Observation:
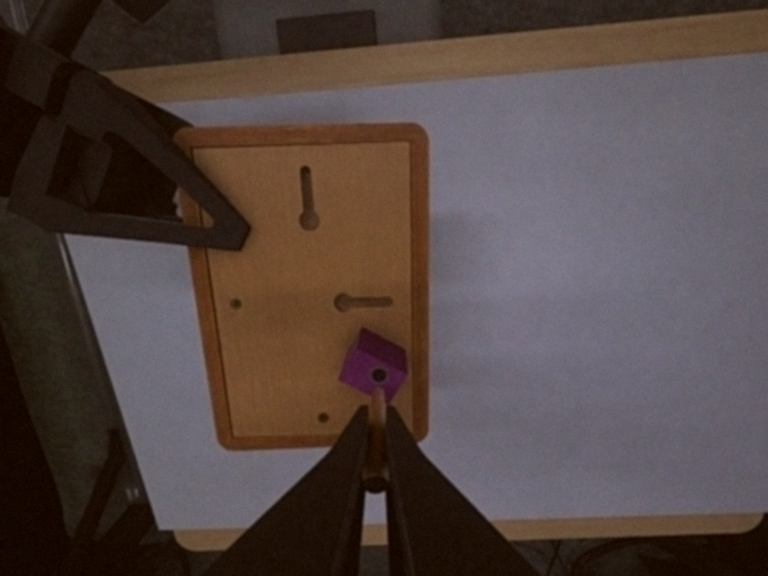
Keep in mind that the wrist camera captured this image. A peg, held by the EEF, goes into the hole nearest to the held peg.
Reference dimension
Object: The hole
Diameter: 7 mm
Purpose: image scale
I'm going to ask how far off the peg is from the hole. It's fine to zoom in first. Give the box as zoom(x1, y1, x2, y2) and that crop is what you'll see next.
zoom(300, 340, 420, 460)
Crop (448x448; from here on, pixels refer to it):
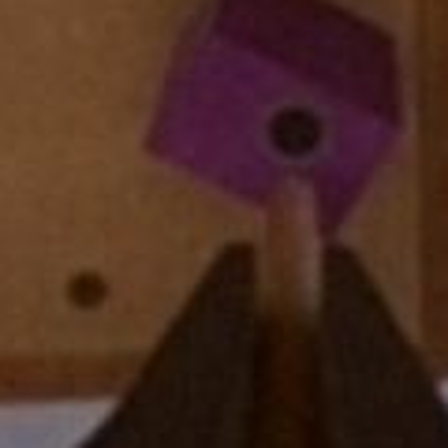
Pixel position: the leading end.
(290, 196)
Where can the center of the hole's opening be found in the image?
(295, 132)
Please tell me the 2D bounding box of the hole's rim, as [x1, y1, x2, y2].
[266, 105, 324, 158]
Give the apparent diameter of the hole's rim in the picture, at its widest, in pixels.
59 px
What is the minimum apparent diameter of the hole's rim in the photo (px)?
53 px
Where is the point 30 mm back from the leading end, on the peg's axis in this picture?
(284, 423)
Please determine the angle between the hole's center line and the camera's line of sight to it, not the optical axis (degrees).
30 degrees
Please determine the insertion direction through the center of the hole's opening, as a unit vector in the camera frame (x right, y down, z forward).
[0.02, -0.24, 0.97]
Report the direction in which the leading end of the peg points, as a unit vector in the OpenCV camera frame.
[0.00, -0.32, 0.95]
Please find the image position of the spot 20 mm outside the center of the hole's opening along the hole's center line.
(288, 233)
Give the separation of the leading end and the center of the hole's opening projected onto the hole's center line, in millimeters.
10 mm
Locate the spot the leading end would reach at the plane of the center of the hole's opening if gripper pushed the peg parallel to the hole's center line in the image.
(294, 147)
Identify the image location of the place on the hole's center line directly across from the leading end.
(291, 180)
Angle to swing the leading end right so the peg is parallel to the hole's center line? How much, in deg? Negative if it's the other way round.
+2
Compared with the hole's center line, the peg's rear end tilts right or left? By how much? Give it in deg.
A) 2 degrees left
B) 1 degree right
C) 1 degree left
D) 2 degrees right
D
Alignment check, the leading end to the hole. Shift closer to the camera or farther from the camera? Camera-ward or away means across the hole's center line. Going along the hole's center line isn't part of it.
closer
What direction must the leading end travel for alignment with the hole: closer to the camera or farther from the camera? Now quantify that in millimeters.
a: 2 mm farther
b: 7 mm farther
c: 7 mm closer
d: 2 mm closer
d
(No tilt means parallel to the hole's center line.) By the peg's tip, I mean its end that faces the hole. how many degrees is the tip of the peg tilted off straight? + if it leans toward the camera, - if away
+5°
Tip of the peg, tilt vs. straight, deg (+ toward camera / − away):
5°
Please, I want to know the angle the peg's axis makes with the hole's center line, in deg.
5 degrees
